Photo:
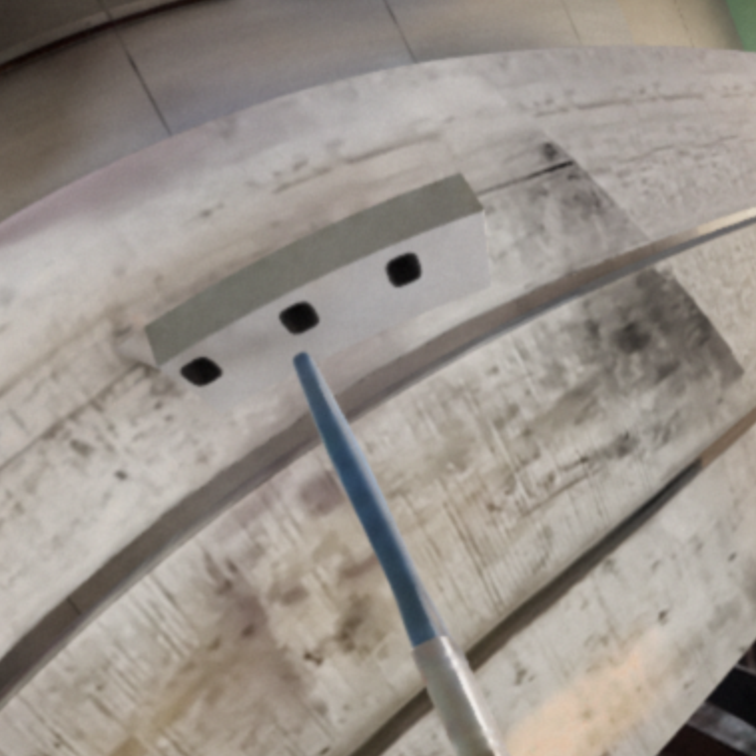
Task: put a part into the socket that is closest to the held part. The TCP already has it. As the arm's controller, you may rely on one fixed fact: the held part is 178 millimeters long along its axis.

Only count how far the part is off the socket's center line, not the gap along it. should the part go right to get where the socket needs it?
yes
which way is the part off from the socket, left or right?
left
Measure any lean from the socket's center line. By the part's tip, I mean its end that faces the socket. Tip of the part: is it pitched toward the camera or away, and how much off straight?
Away, 12°
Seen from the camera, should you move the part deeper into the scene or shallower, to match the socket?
Shallower
